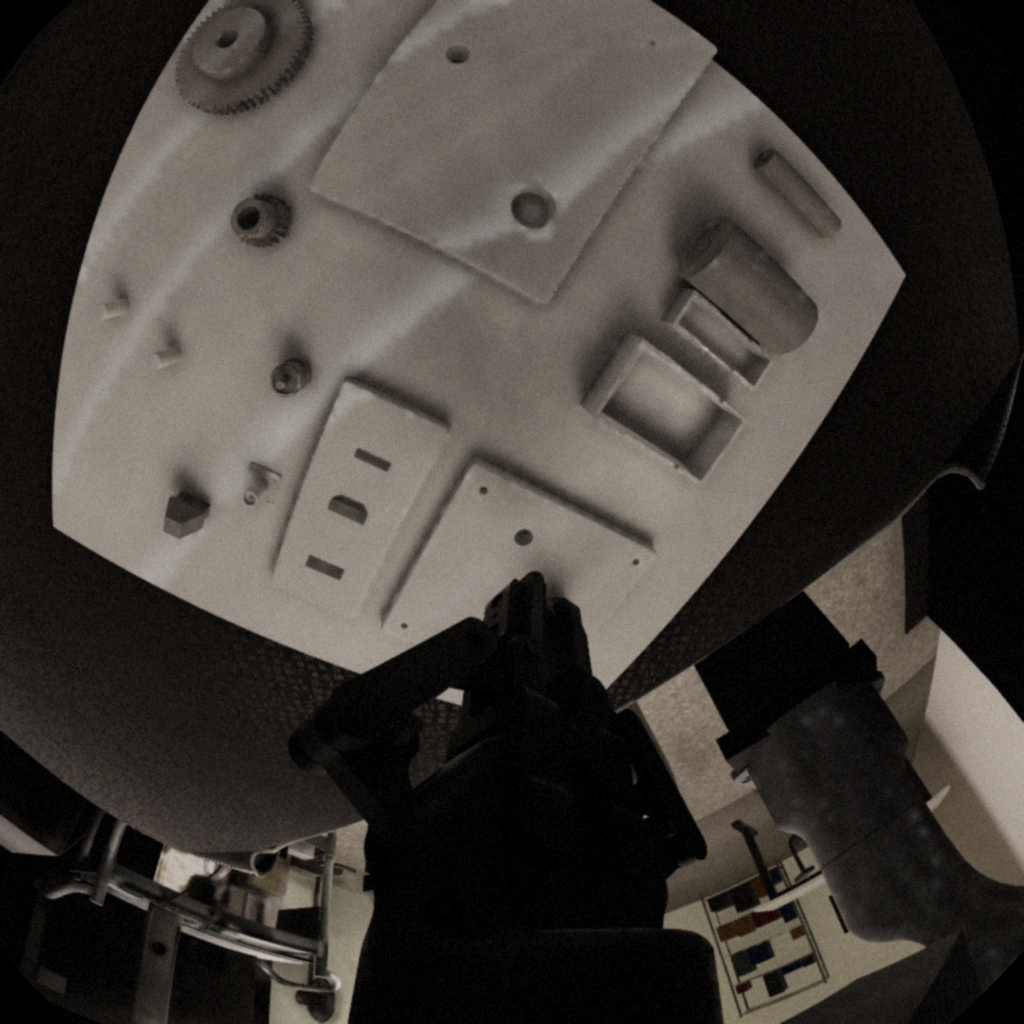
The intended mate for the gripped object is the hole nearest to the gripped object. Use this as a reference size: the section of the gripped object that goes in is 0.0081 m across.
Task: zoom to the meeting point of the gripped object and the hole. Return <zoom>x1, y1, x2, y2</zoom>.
<zoom>490, 500, 590, 600</zoom>
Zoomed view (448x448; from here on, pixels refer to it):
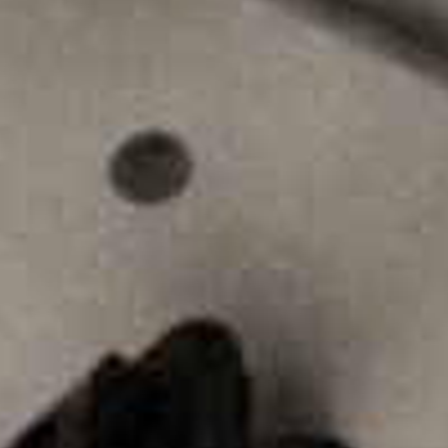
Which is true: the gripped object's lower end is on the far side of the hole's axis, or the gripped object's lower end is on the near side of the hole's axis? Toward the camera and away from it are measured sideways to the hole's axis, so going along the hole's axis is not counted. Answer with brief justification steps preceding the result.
Leading end at [197, 352], hole at [151, 169]
Gap along the axis ≈ 29.8 mm
Pushed straight in, it lands at [155, 187]
Its miss has a component of 19.1 px to the far side
Scale that way ≈ 7.85 px/mm
Offset = 19.1 / 7.85 = 2.4 mm
Final answer: far side
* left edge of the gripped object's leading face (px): [155, 361]
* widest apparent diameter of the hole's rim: 83 px
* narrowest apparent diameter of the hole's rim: 70 px
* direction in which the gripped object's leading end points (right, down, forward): [0.00, -0.41, 0.91]
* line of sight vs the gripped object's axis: 33°
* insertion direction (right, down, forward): [-0.11, -0.48, 0.87]
